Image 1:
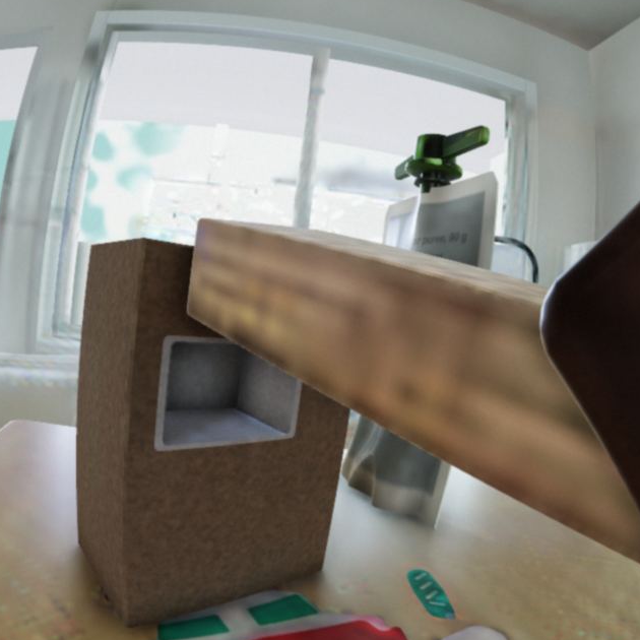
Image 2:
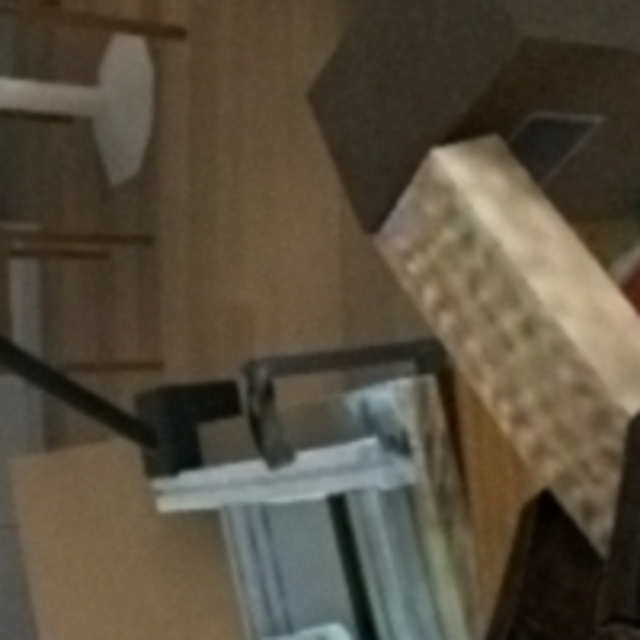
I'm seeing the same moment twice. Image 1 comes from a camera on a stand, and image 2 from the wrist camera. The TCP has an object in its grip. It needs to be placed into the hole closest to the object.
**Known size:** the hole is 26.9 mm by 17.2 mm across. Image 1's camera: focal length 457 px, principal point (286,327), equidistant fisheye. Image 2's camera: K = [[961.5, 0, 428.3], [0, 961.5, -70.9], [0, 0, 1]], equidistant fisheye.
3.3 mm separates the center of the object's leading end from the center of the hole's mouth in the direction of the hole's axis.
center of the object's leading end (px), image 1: (256,268)
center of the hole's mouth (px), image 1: (236,393)
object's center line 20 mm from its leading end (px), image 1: (346,299)
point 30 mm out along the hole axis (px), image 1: (367,449)
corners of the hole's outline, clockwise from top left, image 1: (170,341), (301,347), (289,433), (162,446)
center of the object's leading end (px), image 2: (433,187)
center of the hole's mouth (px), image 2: (523,167)
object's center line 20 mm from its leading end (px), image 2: (502,282)
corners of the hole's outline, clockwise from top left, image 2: (531,117), (598,120), (515,210), (447,212)
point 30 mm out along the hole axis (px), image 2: (600,306)
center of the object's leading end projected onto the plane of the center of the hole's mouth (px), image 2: (425,172)
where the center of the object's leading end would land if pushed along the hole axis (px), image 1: (244,267)
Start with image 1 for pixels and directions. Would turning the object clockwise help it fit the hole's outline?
Yes.
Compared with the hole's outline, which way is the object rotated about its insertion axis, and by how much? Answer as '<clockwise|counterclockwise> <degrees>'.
counterclockwise 6
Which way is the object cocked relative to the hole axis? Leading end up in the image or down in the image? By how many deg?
9° up
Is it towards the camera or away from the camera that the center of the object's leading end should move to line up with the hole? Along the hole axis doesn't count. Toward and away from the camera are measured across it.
away
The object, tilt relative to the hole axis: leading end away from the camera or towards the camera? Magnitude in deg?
4° towards
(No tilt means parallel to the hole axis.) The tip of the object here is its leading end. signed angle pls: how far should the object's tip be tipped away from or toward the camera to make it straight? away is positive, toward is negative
+4°
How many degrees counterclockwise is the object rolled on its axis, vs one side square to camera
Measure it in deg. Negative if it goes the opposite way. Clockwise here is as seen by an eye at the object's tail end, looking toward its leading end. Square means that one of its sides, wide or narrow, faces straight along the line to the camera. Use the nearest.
14
